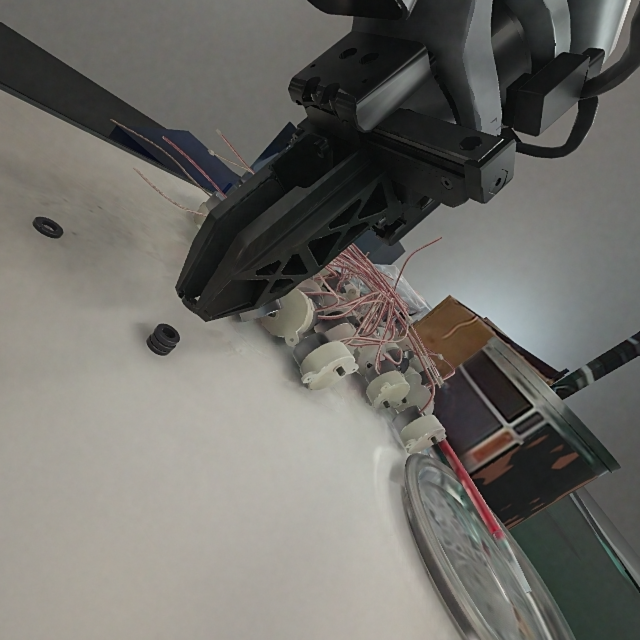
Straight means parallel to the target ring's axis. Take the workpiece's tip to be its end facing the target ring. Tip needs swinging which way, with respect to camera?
Away from the camera.
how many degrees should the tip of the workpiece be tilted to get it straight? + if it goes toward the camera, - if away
-12.0°
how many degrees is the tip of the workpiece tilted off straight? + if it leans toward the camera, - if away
+12.0°
